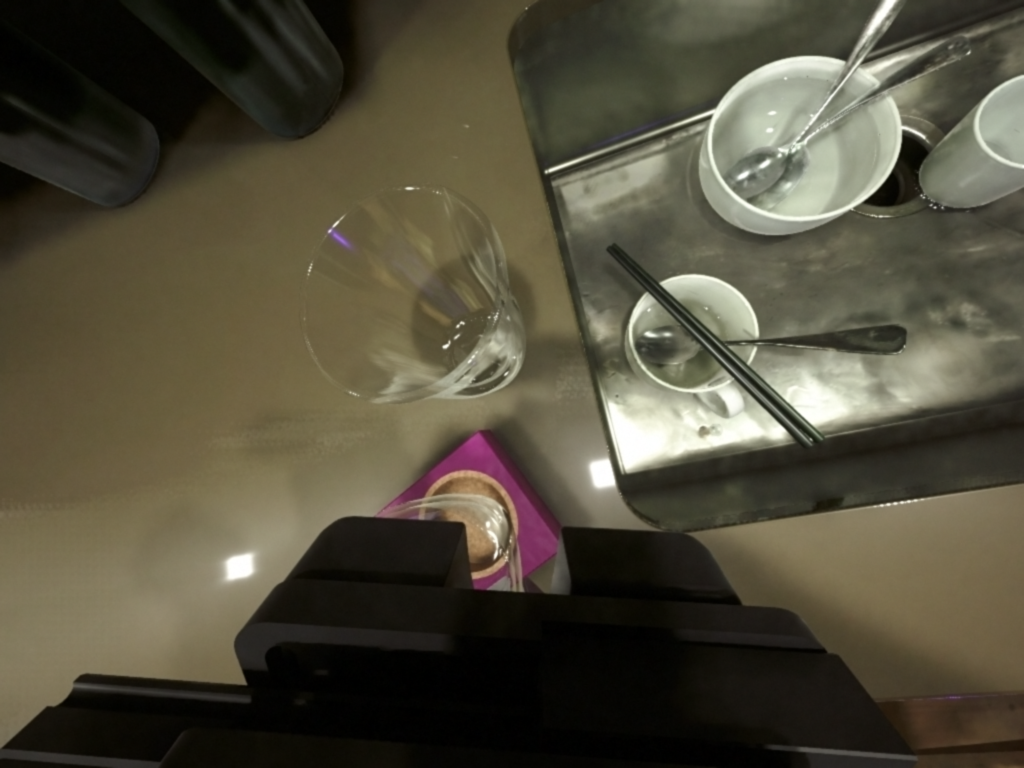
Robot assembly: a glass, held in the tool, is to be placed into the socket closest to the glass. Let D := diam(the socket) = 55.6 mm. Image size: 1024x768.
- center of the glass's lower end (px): (476, 532)
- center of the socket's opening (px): (466, 523)
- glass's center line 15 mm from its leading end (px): (469, 542)
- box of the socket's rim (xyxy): [424, 476, 511, 572]
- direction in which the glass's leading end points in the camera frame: [0.16, 0.06, 0.98]
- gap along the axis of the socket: 1 mm
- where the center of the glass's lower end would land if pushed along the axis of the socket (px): (476, 532)
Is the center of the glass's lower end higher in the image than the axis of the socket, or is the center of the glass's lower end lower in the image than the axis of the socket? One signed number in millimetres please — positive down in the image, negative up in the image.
4
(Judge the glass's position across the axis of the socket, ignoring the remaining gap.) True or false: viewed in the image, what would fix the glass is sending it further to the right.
False
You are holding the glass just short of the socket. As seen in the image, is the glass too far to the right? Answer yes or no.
Yes
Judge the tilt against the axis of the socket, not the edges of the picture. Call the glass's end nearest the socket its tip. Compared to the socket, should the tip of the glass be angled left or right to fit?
Right.
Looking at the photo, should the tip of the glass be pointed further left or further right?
It should be pointed further right.
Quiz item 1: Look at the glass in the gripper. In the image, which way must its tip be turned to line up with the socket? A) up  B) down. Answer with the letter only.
B
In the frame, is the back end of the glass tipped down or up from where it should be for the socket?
down
